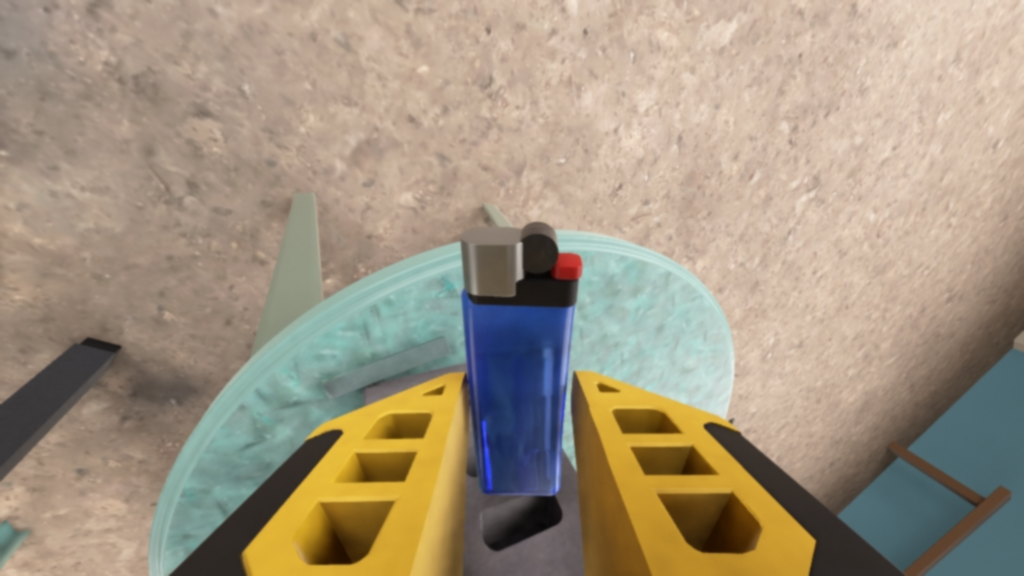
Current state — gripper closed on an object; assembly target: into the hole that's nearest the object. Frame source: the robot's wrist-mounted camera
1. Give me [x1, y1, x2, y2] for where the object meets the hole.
[260, 76, 760, 576]
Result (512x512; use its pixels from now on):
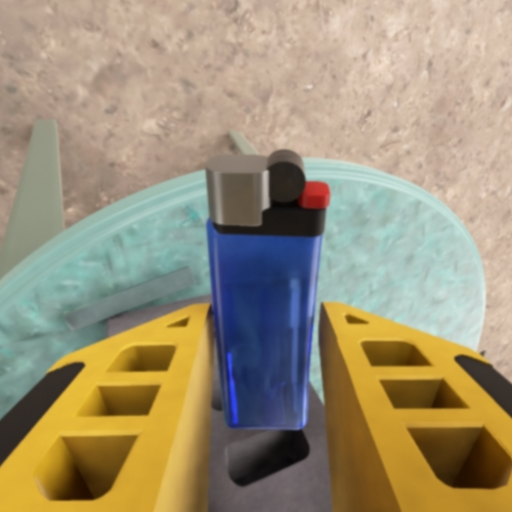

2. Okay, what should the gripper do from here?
Twist the object 24.6° counterclockwise, as seen from its back end. Shift the object 1.1 mm right. Then slide it straight in.

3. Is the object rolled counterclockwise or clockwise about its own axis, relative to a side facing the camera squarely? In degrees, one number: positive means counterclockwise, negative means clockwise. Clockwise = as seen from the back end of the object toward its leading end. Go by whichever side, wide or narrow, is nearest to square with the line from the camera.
-2.5

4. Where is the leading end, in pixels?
(265, 413)

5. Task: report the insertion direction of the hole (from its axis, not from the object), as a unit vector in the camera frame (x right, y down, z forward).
[-0.01, 0.89, 0.45]

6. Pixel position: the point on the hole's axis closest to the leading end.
(269, 415)

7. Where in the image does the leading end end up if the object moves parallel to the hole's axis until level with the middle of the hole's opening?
(264, 450)
